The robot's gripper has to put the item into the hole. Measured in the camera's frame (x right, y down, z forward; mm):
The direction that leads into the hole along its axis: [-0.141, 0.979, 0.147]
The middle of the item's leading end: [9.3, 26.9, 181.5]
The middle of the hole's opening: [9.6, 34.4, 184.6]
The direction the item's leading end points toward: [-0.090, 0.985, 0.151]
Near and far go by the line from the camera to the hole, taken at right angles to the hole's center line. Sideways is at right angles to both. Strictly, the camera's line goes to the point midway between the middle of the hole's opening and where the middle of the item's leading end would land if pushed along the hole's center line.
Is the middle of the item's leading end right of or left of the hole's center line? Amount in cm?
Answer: Left, 0.1 cm
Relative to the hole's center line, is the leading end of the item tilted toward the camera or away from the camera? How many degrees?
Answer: 0°
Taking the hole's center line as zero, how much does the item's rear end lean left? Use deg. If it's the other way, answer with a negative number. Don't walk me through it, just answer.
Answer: 3
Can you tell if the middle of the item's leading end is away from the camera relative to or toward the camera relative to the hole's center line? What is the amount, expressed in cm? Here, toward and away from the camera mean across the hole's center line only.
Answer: Toward, 0.2 cm
